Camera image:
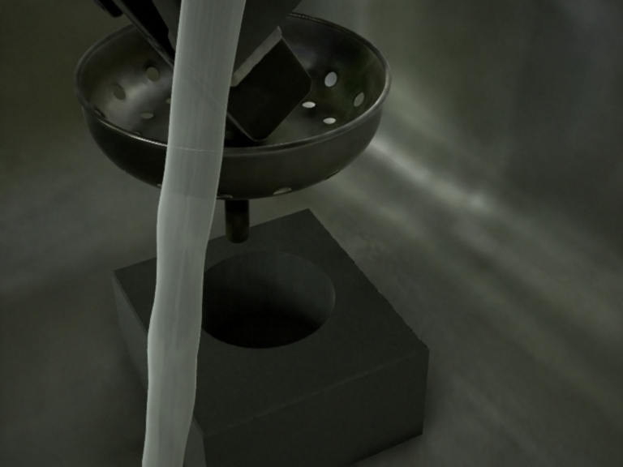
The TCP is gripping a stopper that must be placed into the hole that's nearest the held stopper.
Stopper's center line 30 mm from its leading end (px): (235, 145)
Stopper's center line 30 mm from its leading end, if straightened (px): (231, 148)

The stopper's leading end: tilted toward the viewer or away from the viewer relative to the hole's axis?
Toward

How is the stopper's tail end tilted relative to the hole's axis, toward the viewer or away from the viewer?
Away
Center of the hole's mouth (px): (262, 296)
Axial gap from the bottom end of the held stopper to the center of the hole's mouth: 18 mm
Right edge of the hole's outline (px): (334, 291)
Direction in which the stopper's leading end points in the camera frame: [-0.02, 0.81, 0.58]

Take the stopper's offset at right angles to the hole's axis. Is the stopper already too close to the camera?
No

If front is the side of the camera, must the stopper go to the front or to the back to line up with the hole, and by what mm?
To the front, 5 mm.
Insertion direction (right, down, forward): [0.01, 0.78, 0.62]
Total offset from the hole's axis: 8 mm
